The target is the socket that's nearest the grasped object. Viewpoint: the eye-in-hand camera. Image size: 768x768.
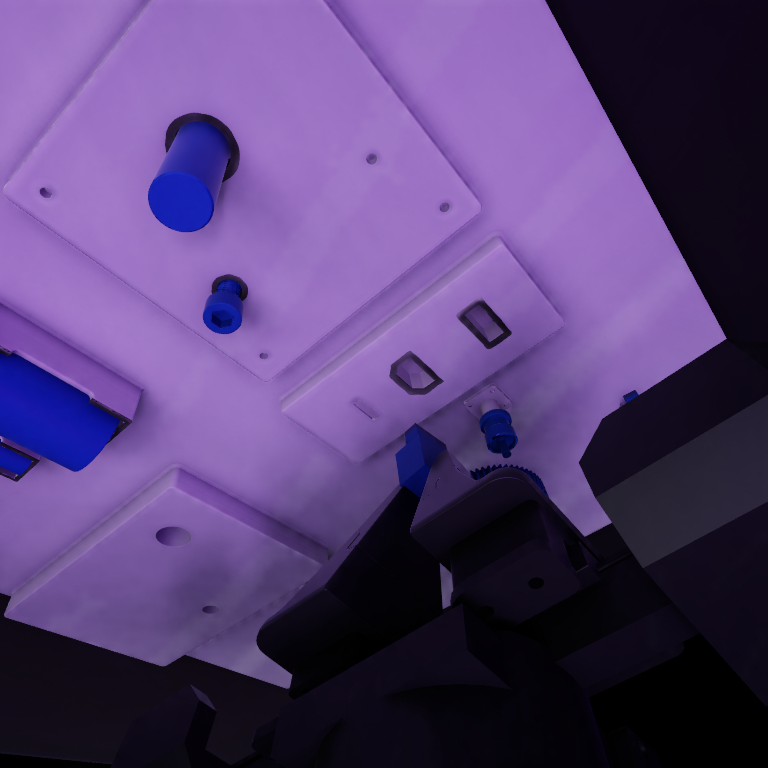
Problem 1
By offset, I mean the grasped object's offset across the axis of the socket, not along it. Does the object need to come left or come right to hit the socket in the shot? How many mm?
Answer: Right, 2.0 mm
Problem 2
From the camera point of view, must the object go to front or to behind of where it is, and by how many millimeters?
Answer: To front, 1.6 mm
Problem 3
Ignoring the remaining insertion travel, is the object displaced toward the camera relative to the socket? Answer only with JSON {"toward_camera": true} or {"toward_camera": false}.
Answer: {"toward_camera": false}
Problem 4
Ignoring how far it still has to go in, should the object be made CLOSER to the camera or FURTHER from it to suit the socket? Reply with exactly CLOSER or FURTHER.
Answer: CLOSER
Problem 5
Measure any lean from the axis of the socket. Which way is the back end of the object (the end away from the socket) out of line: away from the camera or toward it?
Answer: Toward it
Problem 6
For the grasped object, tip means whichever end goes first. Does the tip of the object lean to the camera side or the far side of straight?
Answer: It leans to the far side, by 7°.
